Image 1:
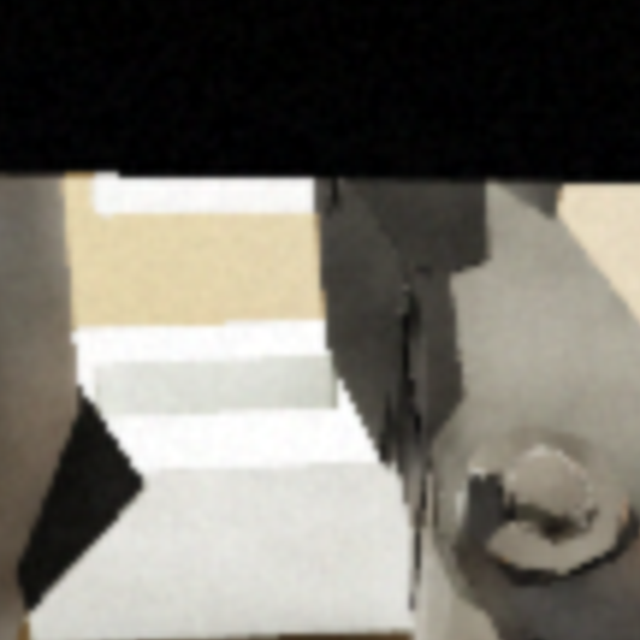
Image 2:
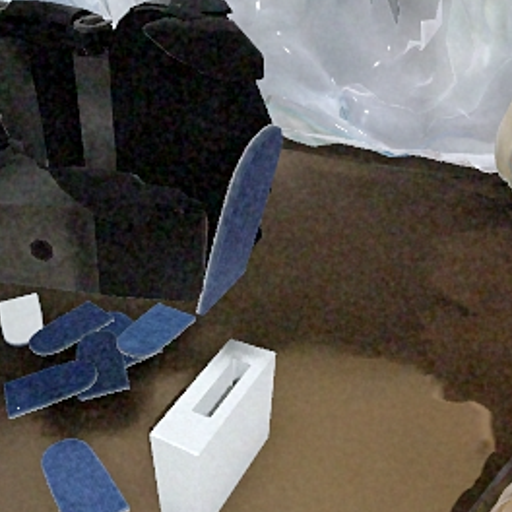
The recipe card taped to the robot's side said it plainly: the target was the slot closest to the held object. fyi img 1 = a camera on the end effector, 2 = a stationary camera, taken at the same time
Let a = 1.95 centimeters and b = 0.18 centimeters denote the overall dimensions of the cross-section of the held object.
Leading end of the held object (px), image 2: [221, 292]
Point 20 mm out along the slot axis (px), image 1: [209, 271]
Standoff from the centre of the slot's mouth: 30.3 mm

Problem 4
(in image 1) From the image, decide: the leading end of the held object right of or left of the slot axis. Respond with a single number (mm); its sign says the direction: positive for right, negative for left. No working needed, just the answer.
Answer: 0.3
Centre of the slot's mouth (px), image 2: [222, 387]
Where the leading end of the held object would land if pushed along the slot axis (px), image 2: [221, 387]
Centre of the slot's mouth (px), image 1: [214, 385]
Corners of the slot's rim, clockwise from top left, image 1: [90, 362], [335, 353], [340, 409], [89, 419]

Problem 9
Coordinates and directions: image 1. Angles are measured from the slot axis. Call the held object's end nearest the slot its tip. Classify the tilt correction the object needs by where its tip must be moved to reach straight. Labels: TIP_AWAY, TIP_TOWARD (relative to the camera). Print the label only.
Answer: TIP_AWAY
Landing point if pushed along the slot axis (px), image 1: [217, 386]
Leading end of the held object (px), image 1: [210, 206]
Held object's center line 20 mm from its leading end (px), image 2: [242, 216]
